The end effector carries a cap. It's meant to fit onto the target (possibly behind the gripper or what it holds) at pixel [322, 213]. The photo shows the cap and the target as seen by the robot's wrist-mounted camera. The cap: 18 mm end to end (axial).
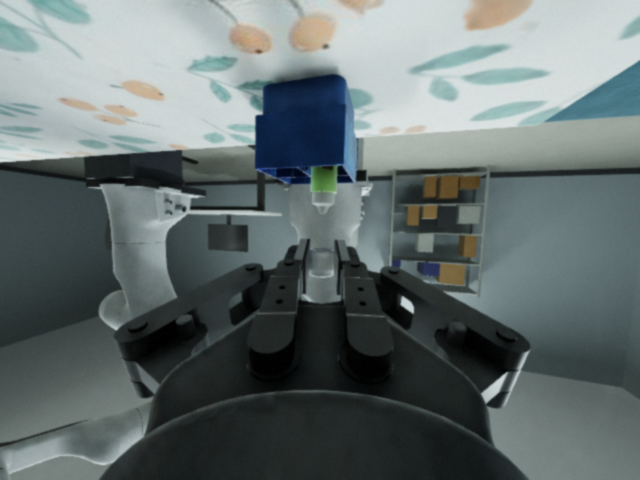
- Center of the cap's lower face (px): (321, 249)
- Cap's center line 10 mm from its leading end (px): (321, 263)
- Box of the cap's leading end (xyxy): [309, 247, 334, 251]
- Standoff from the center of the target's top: 25.5 mm
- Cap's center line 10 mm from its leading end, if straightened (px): (321, 263)
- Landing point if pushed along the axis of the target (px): (322, 213)

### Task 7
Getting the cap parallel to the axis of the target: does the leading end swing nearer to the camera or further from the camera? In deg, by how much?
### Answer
1 degree further
